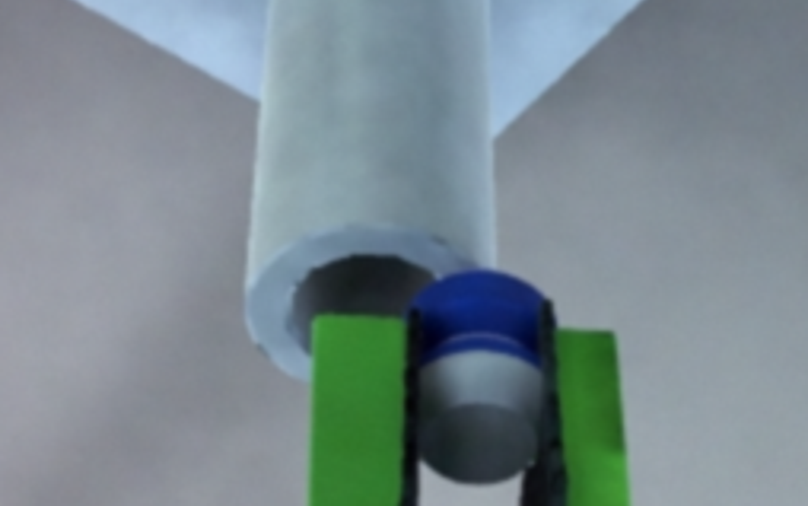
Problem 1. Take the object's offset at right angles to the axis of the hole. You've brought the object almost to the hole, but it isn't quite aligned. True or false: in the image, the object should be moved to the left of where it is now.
True

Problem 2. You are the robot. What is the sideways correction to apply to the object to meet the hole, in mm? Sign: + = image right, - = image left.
-9.4 mm

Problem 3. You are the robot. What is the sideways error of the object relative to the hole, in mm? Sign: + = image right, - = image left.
+9.4 mm

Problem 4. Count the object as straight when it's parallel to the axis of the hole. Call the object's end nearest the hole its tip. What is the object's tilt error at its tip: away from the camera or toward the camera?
The tip is off by 4° away from the camera.

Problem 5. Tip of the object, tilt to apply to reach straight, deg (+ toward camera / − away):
4°

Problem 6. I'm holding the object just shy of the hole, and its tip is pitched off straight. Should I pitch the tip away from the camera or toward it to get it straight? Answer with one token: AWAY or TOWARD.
TOWARD

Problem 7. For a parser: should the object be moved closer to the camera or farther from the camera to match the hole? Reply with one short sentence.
It should be moved farther from the camera.

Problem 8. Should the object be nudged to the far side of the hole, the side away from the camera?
Yes

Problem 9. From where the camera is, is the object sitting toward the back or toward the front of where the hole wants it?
front
